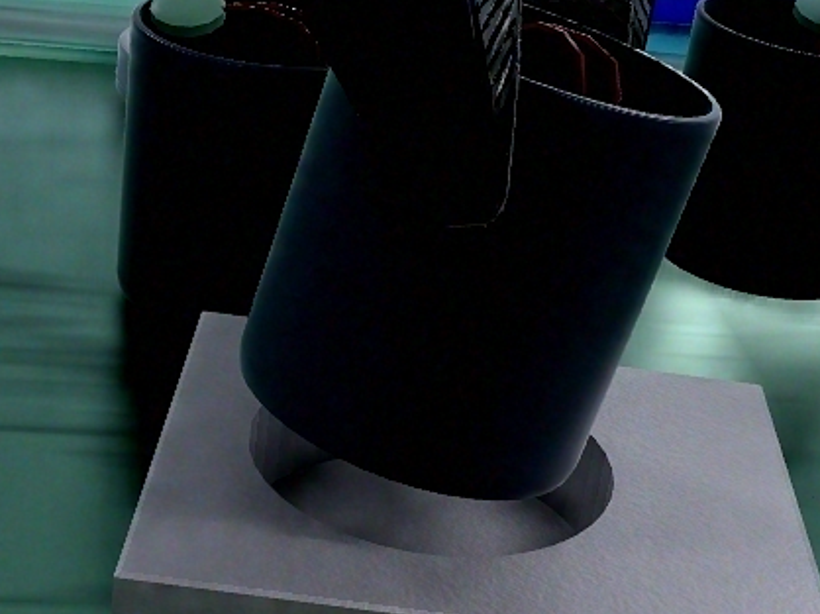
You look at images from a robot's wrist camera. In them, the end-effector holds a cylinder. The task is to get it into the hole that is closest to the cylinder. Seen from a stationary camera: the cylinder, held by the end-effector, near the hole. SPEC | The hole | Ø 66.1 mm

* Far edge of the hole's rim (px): [443, 368]
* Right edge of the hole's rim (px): [614, 480]
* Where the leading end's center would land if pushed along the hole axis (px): [398, 455]
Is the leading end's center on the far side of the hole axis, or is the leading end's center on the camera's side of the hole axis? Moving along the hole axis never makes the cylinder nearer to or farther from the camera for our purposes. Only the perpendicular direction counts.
Camera's side
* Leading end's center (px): [405, 409]
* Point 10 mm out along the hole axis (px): [439, 404]
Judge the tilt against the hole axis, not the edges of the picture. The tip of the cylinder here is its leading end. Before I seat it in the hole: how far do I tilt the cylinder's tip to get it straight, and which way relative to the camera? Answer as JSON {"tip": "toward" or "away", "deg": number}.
{"tip": "away", "deg": 5}
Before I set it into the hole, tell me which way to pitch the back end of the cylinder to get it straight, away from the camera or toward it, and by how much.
Toward the camera by 5°
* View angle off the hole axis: 60 degrees
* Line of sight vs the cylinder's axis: 67 degrees
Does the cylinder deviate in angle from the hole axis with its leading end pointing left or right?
Left
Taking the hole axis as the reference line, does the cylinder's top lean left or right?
Right
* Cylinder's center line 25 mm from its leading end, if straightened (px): [424, 281]
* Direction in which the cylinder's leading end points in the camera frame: [-0.32, 0.88, 0.36]
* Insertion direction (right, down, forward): [-0.12, 0.89, 0.45]
